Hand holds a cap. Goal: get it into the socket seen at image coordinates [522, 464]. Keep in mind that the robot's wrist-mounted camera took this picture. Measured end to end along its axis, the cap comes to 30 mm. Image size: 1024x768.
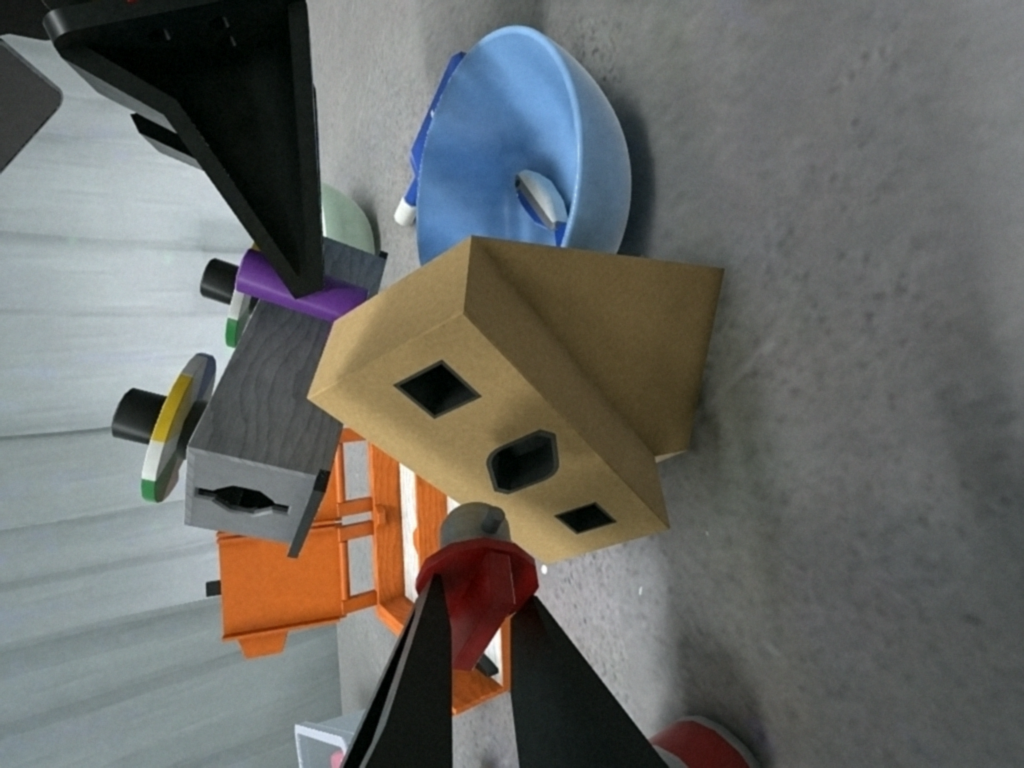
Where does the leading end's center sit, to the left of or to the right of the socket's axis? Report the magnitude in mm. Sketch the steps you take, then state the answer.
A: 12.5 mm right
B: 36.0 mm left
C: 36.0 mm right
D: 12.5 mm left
Leading end at (474,521), socket at (522,464)
Gap along the axis ≈ 22.5 mm
Pushed straight in, it lands at (478,447)
Its miss has a component of 44.8 px left
Scale that way ≈ 3.57 px/mm
Offset = 44.8 / 3.57 = 12.5 mm
=> D
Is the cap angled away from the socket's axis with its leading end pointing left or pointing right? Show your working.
Leading end at (474,521)
30 mm back along its center line: (481,636)
If it were straight, that would be at (466,653)
The difference has a component of 15.7 px right
At about 4.94 px/mm, that's 15.7 / 4.94 = 3.2 mm
Its back end leans asin(3.2 / 30) = 6° that way, so its leading end points left
=> Left
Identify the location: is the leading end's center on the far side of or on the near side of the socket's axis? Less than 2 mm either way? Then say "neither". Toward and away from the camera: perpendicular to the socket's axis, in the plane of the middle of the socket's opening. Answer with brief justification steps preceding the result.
Leading end at (474,521), socket at (522,464)
Gap along the axis ≈ 22.5 mm
Pushed straight in, it lands at (478,447)
Its miss has a component of 16.2 px to the near side
Scale that way ≈ 2.09 px/mm
Offset = 16.2 / 2.09 = 7.8 mm
=> Near side
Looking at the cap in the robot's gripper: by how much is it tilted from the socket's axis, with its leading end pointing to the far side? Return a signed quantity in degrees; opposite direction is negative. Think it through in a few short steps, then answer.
If it were straight, the cap would be seen about 61° from end-on
It's seen about 48° from end-on
Its back end leans 61 - 48 = 13° to the near side, so its leading end points to the far side
=> 13
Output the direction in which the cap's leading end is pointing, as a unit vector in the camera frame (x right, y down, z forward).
[-0.11, -0.55, 0.83]
